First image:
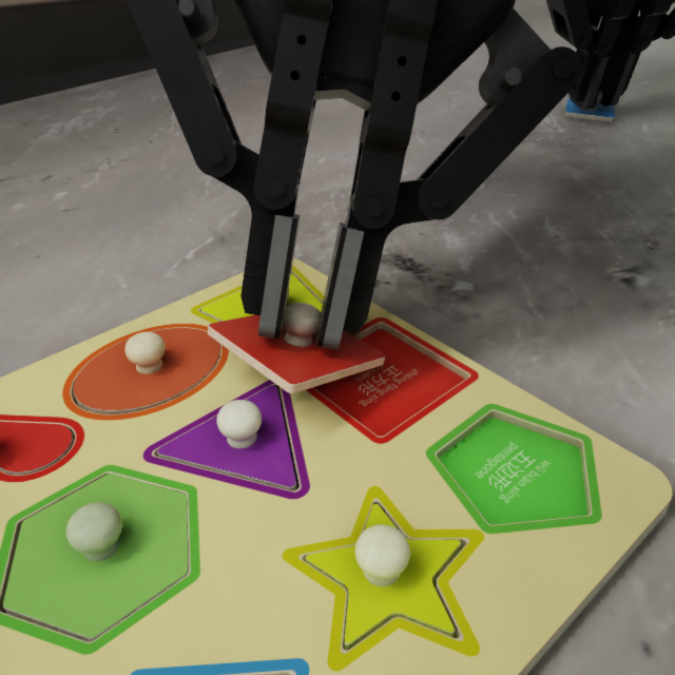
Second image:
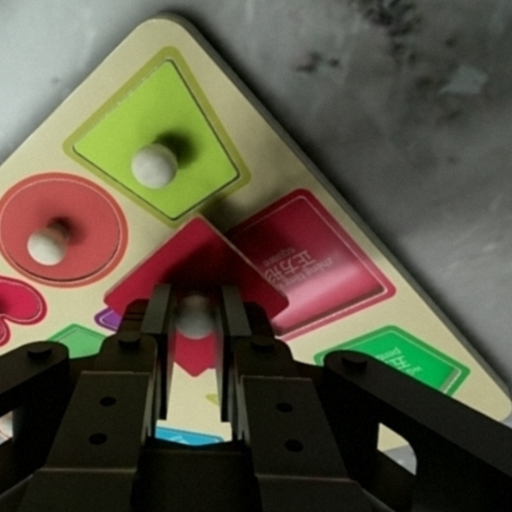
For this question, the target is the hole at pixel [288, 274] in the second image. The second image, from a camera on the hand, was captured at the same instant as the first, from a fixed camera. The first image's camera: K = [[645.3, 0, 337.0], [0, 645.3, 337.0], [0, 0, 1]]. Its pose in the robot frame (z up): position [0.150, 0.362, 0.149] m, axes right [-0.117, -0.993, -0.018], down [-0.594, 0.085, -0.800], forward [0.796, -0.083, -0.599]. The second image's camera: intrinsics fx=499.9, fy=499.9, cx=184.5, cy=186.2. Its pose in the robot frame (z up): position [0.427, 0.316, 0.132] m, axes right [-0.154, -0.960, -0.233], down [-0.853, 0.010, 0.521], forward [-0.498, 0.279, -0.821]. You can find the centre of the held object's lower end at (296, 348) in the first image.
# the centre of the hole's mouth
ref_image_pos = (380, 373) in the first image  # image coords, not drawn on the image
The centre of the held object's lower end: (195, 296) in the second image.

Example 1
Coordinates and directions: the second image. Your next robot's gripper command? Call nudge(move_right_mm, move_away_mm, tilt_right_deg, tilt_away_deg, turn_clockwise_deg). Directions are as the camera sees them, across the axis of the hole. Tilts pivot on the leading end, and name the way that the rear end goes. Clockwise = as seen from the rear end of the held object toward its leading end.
nudge(27.5, -6.2, -10, 13, 2)
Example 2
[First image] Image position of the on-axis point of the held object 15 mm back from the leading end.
(304, 307)
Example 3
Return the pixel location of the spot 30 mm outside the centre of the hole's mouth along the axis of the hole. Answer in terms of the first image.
(382, 299)
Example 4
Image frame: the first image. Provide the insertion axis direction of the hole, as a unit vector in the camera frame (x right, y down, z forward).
[0.02, 0.80, 0.60]
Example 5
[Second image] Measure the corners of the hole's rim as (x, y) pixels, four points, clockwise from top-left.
(195, 258), (301, 195), (388, 291), (277, 338)
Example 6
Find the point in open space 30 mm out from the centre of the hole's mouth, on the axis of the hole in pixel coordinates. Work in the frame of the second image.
(281, 347)
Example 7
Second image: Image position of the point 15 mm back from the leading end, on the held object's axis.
(195, 325)
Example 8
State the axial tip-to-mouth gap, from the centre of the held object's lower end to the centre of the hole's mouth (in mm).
13 mm
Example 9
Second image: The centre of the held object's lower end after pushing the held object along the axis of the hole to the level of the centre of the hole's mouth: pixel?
(204, 269)
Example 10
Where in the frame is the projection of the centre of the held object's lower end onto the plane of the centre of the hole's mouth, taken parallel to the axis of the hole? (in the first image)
(298, 379)
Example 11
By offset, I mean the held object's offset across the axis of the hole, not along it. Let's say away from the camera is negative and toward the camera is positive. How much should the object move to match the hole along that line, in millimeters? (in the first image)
-2 mm
